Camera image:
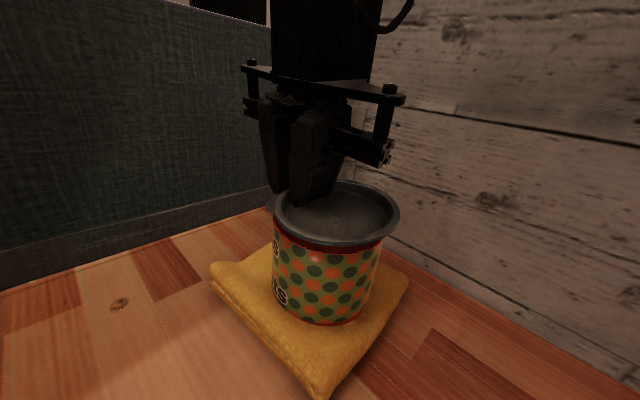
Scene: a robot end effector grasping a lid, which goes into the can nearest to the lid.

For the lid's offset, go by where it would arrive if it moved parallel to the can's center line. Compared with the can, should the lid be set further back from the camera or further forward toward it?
Further back
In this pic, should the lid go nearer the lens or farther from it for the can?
Farther
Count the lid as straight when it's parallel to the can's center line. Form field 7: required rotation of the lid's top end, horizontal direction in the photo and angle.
Right, 4°
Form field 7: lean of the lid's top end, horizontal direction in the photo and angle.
Left, 4°
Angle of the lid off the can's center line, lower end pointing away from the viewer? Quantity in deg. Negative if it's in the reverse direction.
3
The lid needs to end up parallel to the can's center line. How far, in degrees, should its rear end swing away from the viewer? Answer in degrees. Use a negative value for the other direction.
3
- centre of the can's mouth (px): (329, 218)
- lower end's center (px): (335, 214)
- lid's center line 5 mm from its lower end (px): (336, 206)
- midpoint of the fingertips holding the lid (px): (301, 194)
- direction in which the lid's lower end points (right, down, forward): [-0.03, 0.88, 0.48]
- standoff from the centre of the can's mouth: 6 mm
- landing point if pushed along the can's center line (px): (334, 223)
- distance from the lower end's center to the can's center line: 5 mm
